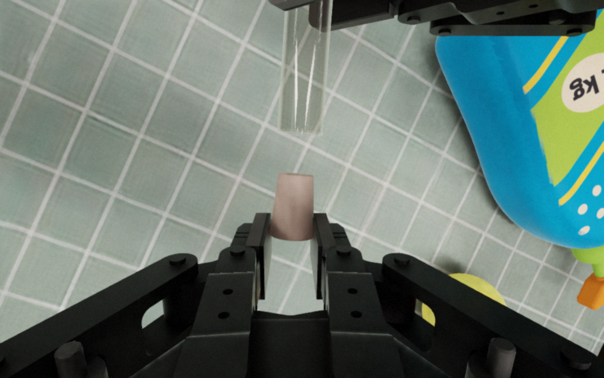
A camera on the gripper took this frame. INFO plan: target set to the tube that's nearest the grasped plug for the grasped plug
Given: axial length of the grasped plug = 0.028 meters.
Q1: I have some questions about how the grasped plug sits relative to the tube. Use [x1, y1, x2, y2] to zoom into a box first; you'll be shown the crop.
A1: [220, 70, 380, 230]
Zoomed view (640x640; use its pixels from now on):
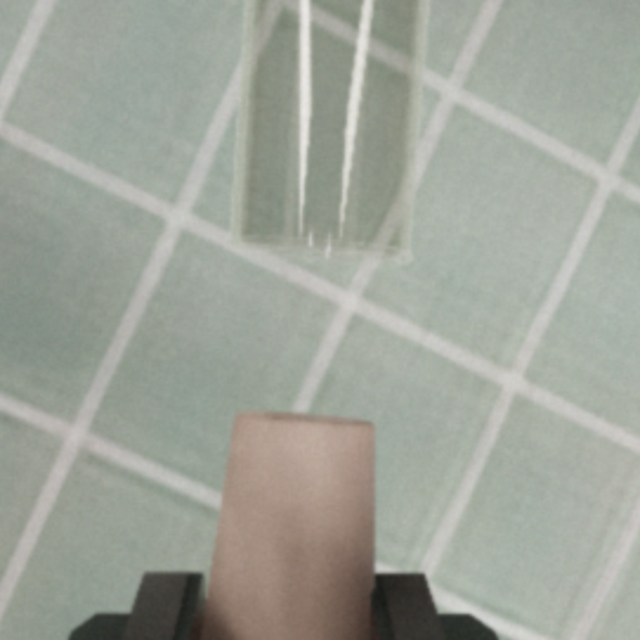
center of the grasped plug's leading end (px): [305, 416]
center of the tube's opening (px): [319, 257]
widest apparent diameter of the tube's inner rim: 160 px
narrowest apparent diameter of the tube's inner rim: 9 px
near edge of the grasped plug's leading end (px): [304, 420]
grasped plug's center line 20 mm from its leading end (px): [291, 597]
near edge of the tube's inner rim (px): [319, 252]
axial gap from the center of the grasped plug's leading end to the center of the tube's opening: 17 mm
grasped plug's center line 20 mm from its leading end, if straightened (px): [292, 597]
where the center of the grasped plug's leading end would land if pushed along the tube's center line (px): [316, 259]
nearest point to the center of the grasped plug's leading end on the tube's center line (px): [307, 419]
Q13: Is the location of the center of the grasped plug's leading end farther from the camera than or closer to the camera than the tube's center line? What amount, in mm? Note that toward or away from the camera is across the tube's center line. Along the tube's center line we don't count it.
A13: Unclear from this view: probably between 13 mm closer and 7 mm farther. A closer look or another angle would help.
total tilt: 1°
